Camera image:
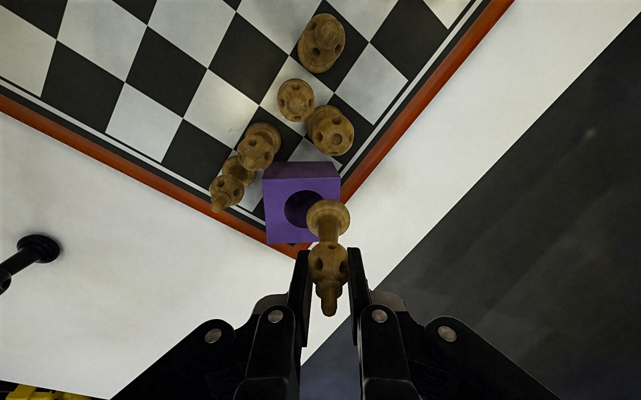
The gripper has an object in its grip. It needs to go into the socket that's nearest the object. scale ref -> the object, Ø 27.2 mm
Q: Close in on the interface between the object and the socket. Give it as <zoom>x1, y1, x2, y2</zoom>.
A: <zoom>190, 110, 430, 350</zoom>
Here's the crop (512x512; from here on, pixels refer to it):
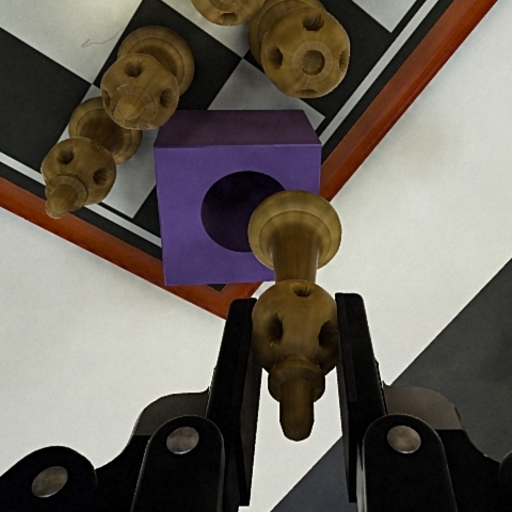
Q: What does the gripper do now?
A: Swing the object's back end 8° to the right and 3° toward the viewer, pivoting on its leading end. Shift the object 13.9 mm to the left and 2.2 mm away from the viewer. Then slide it straight in.
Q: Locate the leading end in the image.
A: (294, 227)
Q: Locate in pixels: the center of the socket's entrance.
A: (246, 213)
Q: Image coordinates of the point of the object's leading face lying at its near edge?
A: (288, 188)
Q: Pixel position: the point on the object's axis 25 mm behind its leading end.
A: (295, 281)
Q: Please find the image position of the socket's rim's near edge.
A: (238, 171)
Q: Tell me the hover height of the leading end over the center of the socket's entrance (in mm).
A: 19.4
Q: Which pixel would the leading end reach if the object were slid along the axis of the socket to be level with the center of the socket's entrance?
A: (287, 199)
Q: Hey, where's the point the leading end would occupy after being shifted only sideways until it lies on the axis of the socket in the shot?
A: (249, 242)
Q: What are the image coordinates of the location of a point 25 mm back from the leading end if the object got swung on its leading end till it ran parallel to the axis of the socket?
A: (307, 275)
